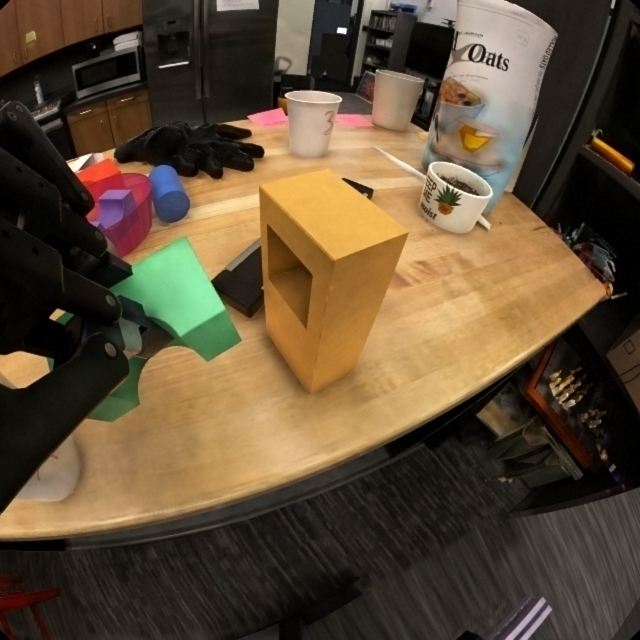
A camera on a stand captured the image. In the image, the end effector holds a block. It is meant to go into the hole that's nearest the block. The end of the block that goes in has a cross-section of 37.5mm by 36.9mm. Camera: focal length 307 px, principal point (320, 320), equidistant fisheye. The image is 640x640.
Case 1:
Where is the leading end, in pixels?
(214, 290)
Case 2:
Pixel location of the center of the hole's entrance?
(286, 277)
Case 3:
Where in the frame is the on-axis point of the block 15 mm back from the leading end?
(183, 309)
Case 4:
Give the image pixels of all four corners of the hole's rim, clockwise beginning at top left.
(266, 222), (312, 275), (306, 329), (268, 279)
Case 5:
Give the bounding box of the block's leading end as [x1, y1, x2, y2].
[185, 233, 242, 341]
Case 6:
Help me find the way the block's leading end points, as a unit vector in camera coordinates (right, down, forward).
[0.82, -0.50, 0.27]
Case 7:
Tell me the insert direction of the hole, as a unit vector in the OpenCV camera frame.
[0.82, -0.41, 0.39]
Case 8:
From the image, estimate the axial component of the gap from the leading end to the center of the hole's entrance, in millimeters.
35.2
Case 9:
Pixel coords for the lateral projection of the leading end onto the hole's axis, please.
(218, 306)
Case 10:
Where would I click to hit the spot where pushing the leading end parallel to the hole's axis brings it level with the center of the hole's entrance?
(288, 260)
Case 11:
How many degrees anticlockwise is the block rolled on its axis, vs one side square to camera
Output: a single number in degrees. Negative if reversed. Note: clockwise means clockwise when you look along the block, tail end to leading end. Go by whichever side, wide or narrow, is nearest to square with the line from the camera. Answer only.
30
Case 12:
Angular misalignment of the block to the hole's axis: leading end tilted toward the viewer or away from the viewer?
toward
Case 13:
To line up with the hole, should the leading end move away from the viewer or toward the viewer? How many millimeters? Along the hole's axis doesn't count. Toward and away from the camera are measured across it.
9.3 mm away
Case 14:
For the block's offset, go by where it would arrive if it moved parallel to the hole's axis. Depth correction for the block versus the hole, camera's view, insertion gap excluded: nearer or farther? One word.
farther
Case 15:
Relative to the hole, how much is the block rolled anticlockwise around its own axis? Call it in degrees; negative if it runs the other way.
-12
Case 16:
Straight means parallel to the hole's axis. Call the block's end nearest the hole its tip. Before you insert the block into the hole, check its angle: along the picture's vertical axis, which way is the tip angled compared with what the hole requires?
Up
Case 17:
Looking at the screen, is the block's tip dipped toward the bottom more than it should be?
No
